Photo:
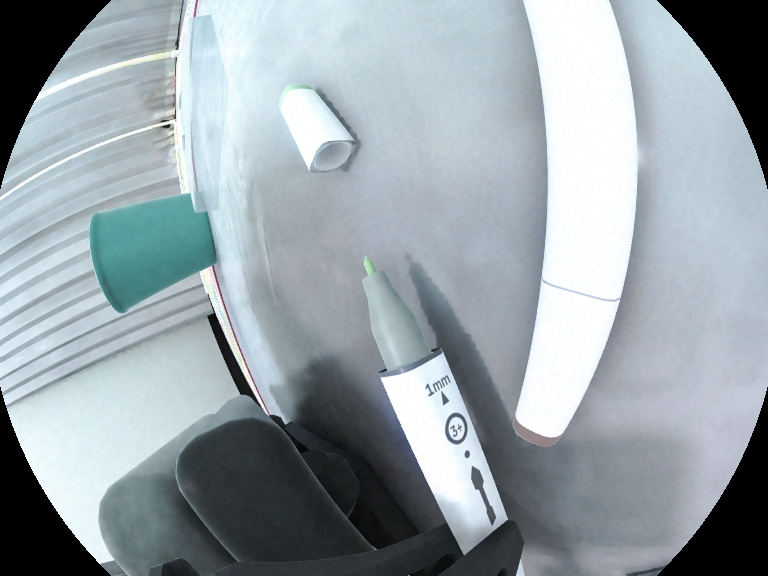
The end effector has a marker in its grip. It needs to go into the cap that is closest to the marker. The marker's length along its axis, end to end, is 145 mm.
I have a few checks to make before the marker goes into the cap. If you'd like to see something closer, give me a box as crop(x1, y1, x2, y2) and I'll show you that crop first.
crop(200, 80, 520, 400)
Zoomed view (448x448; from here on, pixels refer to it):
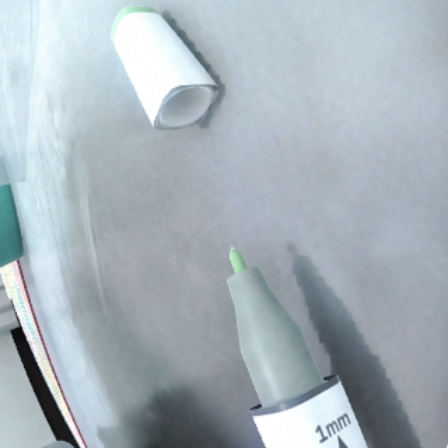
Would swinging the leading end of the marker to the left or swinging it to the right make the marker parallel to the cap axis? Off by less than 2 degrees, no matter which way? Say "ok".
left
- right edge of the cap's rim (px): (210, 94)
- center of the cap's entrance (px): (186, 107)
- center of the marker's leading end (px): (231, 246)
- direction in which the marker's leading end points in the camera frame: [-0.38, -0.91, 0.17]
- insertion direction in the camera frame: [-0.49, -0.86, 0.13]
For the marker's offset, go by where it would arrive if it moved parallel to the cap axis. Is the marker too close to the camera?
Yes.
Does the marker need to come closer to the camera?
No.
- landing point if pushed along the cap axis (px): (158, 116)
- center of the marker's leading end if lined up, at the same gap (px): (261, 232)
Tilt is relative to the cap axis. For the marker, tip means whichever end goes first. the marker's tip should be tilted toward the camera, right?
yes
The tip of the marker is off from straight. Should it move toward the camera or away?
toward
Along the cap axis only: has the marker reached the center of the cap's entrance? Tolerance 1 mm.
no
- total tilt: 7 degrees
